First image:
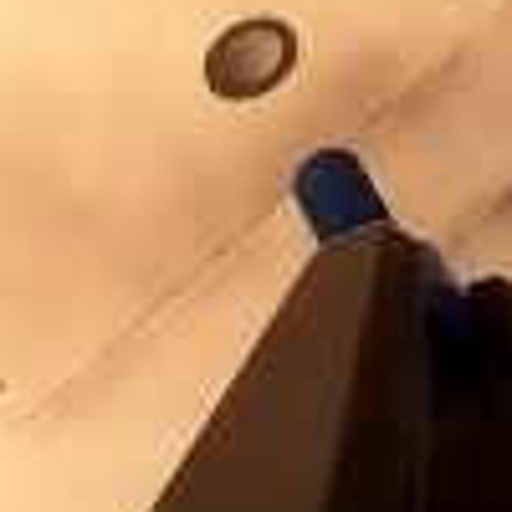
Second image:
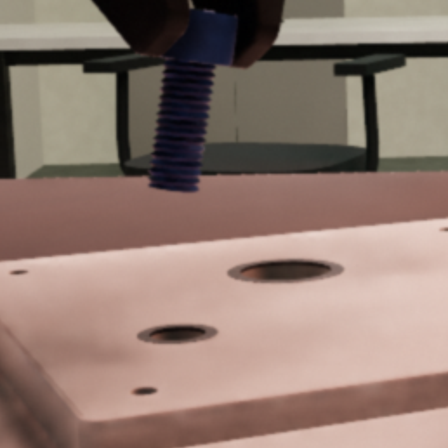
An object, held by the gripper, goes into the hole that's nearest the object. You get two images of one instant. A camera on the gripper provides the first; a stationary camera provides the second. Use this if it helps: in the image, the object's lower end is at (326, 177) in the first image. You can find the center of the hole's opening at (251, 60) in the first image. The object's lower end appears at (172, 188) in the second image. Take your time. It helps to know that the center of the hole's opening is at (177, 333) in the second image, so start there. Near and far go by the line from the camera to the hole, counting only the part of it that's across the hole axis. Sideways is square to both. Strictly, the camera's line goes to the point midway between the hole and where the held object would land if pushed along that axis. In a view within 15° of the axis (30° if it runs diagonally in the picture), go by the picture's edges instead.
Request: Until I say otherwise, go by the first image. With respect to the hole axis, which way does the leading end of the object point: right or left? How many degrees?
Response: Right, 2 degrees
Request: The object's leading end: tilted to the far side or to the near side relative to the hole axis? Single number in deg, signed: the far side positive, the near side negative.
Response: 10
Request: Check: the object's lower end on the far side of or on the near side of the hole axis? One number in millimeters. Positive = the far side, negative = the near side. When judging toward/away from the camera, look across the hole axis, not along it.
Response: -0.2
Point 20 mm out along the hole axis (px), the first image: (313, 161)
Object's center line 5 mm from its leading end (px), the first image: (340, 202)
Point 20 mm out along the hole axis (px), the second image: (172, 208)
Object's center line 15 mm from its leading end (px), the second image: (185, 92)
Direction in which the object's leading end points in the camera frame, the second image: [-0.14, 0.98, 0.10]
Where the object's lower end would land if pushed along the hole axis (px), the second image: (179, 333)
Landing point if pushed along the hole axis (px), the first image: (252, 57)
